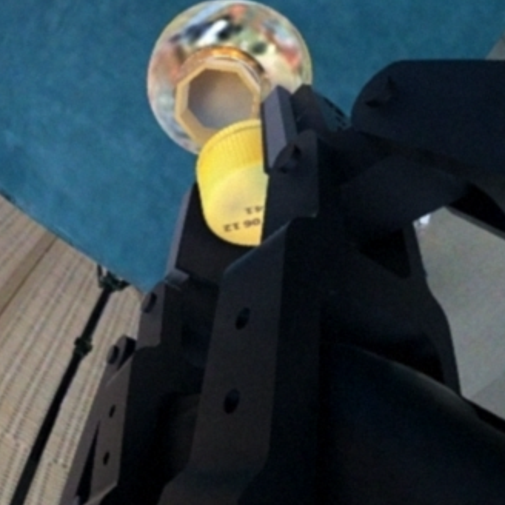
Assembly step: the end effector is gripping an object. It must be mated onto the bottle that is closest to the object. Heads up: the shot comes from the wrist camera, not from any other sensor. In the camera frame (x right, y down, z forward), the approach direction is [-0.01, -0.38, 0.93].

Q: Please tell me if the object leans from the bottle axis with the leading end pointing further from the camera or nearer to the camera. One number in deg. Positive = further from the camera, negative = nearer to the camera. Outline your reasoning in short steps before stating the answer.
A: Leading end at (252, 165)
10 mm back along its center line: (259, 190)
If it were straight, that would be at (251, 180)
The difference has a component of 9.7 px further from the camera
At about 3.6 px/mm, that's 9.7 / 3.6 = 2.7 mm
Its rear end leans asin(2.7 / 10) = 16° that way, so its leading end points nearer to the camera
Final answer: -16

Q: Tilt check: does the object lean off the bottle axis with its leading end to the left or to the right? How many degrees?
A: 16° left

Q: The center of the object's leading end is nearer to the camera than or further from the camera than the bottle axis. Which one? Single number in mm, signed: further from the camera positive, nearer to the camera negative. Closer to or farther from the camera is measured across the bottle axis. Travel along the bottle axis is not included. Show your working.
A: Leading end at (252, 165), bottle at (216, 106)
Gap along the axis ≈ 7.6 mm
Pushed straight on, it lands at (252, 156)
Its miss has a component of 41.5 px further from the camera
Scale that way ≈ 3.33 px/mm
Offset = 41.5 / 3.33 = 12.5 mm
Final answer: 12.5
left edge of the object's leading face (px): (196, 163)
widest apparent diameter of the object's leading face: 111 px
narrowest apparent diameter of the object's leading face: 83 px
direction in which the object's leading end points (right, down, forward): [-0.22, -0.65, 0.73]
